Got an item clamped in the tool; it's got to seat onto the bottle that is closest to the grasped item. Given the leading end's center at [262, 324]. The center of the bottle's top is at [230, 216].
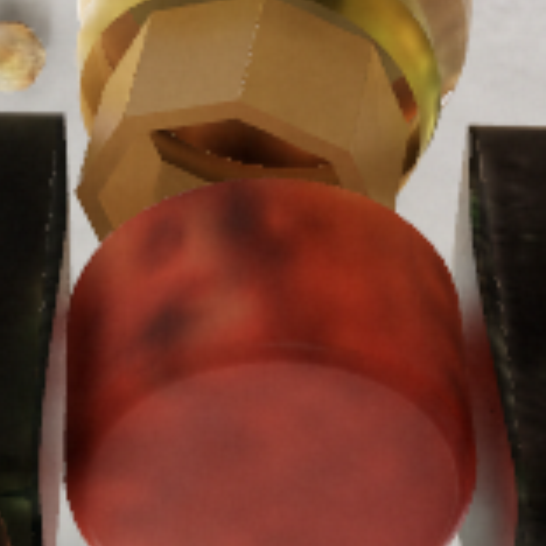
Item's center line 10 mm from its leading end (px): [271, 444]
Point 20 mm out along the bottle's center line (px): [173, 456]
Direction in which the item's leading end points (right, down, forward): [0.03, -0.62, 0.78]
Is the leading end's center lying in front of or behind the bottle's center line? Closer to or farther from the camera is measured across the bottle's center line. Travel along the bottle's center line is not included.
Behind
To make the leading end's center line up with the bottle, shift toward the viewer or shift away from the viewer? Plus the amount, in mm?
3.7 mm toward
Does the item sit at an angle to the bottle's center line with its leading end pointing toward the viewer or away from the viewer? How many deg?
3.2° away
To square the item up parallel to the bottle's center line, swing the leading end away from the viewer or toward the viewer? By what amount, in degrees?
3.2° toward
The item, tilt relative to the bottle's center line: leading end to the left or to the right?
Left
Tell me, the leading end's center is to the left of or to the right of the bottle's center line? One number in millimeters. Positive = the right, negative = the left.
3.4
